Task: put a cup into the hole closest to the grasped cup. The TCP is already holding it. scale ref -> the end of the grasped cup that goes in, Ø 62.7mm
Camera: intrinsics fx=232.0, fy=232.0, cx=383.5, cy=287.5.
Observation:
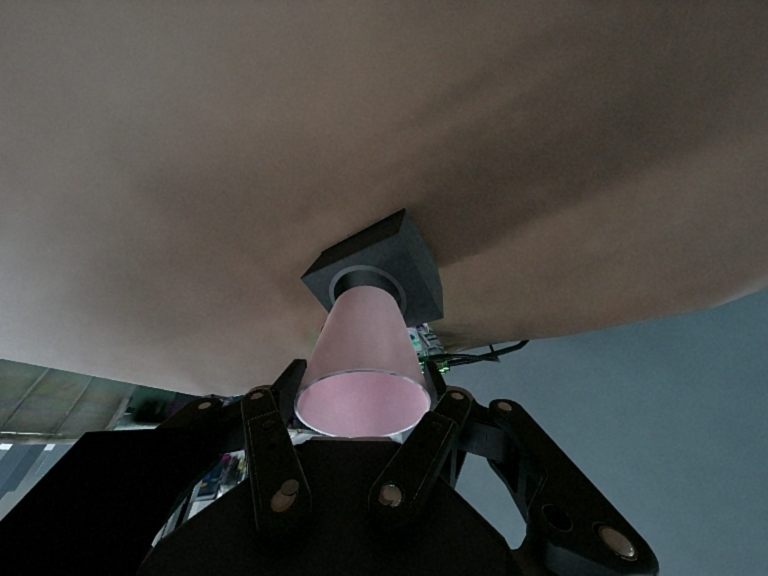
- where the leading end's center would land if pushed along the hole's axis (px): [370, 297]
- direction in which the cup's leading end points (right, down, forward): [-0.05, -0.59, 0.81]
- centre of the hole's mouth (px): [367, 300]
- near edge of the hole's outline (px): [377, 272]
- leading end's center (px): [366, 310]
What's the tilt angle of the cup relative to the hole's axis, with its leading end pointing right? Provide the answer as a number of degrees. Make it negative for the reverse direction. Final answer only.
-12
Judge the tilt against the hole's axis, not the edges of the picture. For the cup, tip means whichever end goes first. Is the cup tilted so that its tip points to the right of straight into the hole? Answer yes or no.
no
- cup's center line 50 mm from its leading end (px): [365, 359]
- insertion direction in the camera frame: [0.18, -0.57, 0.80]
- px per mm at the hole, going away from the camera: 0.8
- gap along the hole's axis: 18 mm
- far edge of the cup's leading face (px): [358, 331]
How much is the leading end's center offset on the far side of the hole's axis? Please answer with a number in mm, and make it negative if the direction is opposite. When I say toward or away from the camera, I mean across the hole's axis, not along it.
-5
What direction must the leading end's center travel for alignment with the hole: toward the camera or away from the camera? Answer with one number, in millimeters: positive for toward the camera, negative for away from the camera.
-5
